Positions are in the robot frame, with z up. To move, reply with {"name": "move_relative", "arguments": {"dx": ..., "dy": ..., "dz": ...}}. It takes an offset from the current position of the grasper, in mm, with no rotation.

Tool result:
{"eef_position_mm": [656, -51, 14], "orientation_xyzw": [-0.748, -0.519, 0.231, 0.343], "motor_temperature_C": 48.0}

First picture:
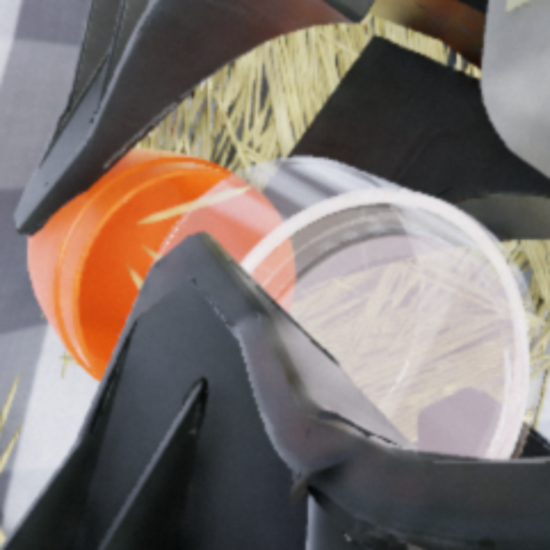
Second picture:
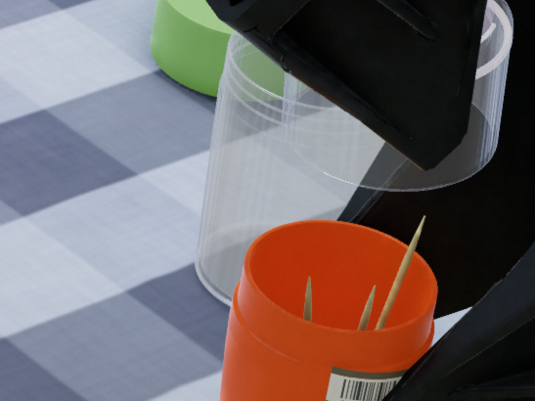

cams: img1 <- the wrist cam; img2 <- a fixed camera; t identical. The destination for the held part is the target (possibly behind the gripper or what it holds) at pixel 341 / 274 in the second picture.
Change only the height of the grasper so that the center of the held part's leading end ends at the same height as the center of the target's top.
{"name": "move_relative", "arguments": {"dx": 0, "dy": 0, "dz": -38}}

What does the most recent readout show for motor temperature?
48.0 C
